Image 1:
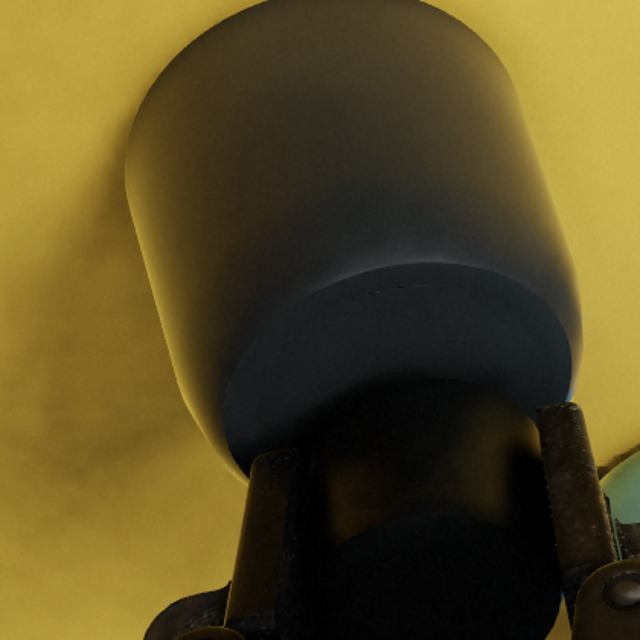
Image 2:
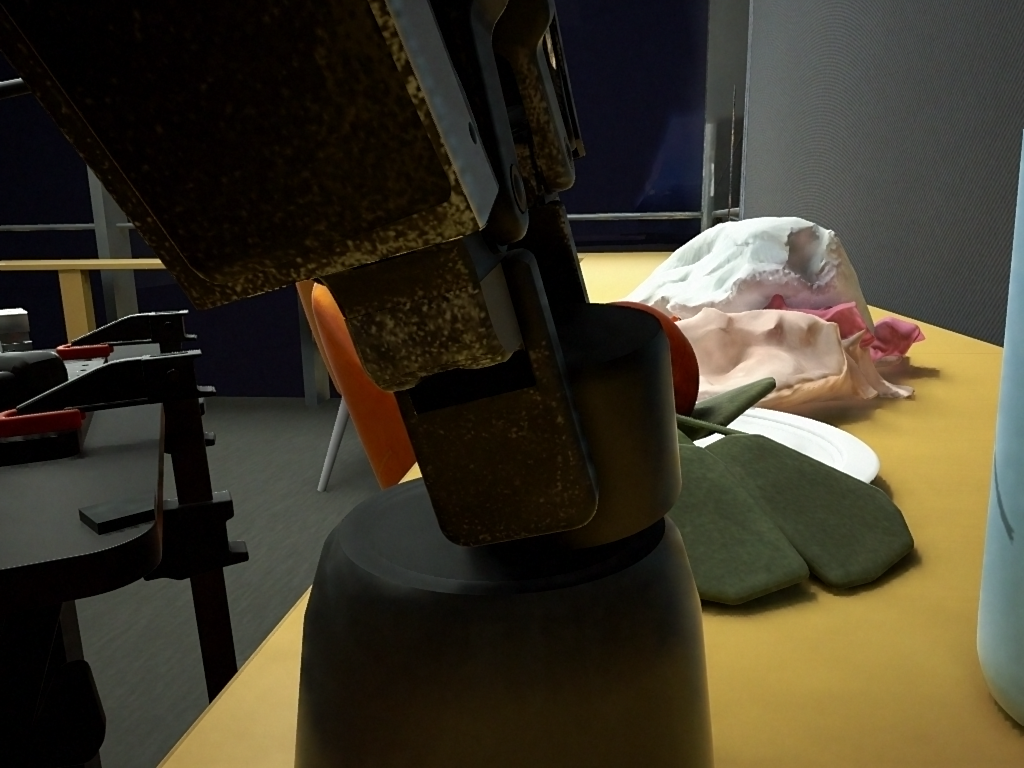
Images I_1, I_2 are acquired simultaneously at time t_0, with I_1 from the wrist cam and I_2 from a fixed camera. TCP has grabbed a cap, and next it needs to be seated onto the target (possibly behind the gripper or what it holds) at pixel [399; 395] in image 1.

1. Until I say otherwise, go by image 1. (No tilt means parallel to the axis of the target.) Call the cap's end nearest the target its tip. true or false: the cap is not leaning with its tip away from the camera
false
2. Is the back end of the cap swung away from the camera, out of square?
No
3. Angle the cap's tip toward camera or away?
toward
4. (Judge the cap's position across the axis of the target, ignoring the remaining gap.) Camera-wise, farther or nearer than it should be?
Farther
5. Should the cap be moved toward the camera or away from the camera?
toward the camera
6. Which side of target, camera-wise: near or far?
Far.
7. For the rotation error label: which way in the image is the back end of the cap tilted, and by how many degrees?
Left, 9.1°
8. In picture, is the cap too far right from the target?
Yes
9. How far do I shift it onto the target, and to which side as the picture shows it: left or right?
1 mm to the left
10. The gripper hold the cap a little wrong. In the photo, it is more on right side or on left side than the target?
Right side
